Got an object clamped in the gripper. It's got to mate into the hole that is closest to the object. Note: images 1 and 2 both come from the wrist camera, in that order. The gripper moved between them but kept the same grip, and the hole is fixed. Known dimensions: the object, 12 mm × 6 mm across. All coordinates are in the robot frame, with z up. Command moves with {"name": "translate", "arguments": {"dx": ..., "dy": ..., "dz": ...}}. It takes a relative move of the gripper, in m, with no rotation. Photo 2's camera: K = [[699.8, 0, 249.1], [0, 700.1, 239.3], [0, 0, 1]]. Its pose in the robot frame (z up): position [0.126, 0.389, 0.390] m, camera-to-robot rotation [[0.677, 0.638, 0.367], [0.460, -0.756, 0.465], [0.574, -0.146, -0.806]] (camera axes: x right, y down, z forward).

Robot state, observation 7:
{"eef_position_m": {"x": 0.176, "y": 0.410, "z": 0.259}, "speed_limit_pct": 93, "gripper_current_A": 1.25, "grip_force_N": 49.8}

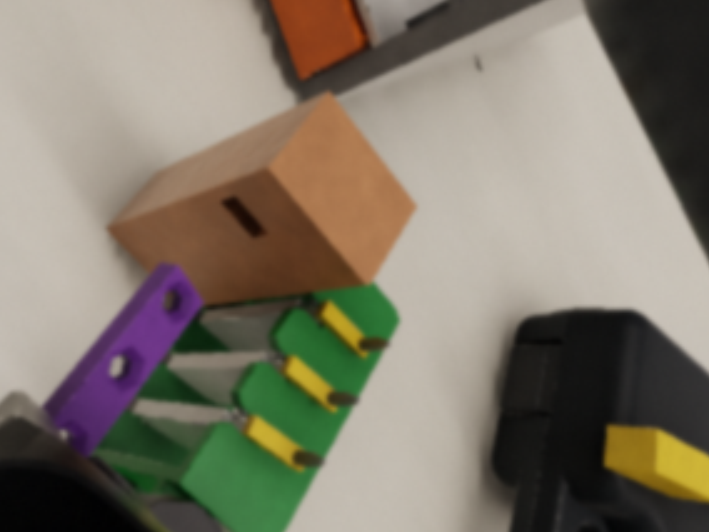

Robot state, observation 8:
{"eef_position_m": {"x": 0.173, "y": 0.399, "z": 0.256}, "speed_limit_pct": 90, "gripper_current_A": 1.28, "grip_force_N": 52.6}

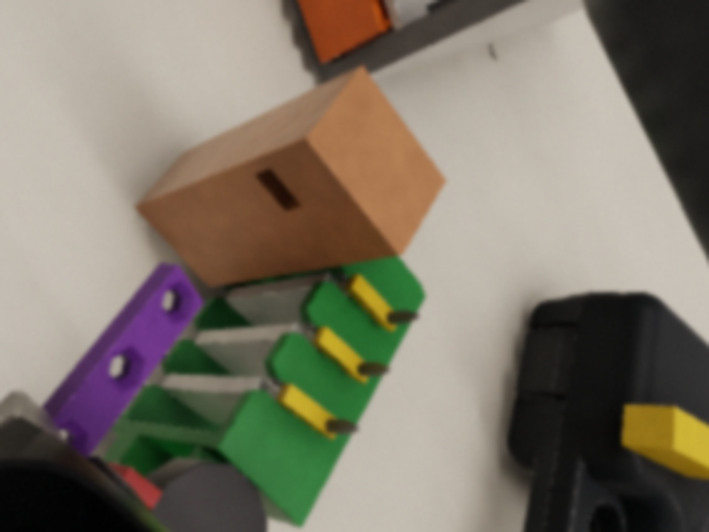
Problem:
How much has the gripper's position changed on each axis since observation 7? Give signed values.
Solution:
{"x": -0.003, "y": -0.011, "z": -0.003}
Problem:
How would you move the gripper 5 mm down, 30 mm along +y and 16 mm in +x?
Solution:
{"name": "translate", "arguments": {"dx": 0.016, "dy": 0.030, "dz": -0.005}}
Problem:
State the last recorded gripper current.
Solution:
1.28 A
